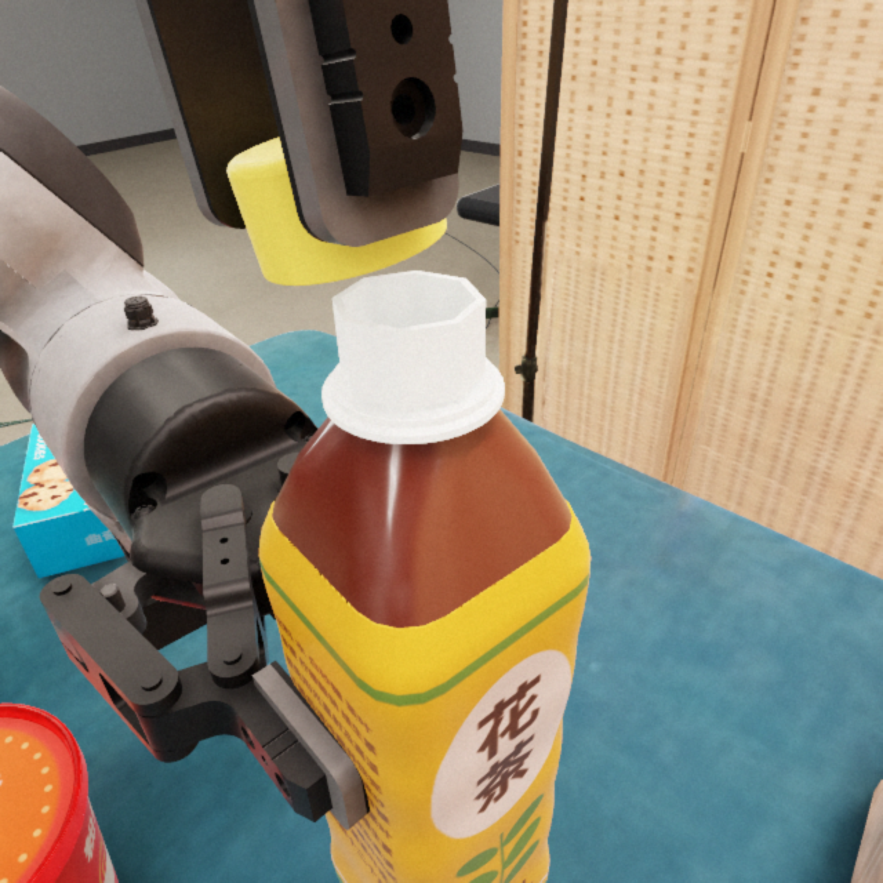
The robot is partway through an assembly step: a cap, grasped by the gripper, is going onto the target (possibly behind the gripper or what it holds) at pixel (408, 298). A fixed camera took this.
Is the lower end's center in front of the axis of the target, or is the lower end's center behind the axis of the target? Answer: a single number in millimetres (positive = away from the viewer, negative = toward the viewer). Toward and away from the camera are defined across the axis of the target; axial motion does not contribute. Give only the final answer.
+4
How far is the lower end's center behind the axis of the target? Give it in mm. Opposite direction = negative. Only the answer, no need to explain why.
+4
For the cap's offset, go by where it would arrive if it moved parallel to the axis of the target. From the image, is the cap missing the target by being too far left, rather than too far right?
Yes
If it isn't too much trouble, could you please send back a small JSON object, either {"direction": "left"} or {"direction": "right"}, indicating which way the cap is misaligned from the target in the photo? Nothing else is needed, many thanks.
{"direction": "left"}
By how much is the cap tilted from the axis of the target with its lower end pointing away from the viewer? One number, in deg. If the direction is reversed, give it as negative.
-2.7
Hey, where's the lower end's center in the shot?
x=355, y=247
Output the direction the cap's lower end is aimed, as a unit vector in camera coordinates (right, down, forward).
[0.22, 0.82, 0.53]
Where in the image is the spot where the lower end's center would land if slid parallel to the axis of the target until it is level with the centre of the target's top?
x=359, y=292
